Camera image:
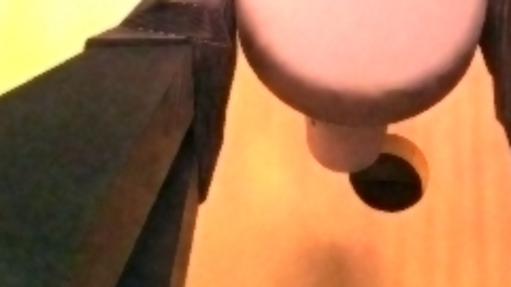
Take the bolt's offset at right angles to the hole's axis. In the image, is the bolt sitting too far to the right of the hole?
No

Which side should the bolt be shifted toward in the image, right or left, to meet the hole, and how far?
Right, 9.4 mm

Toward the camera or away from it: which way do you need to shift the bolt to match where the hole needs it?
Away

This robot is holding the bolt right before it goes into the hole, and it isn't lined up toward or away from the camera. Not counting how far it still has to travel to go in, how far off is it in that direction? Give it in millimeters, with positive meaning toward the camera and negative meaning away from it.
+6.1 mm
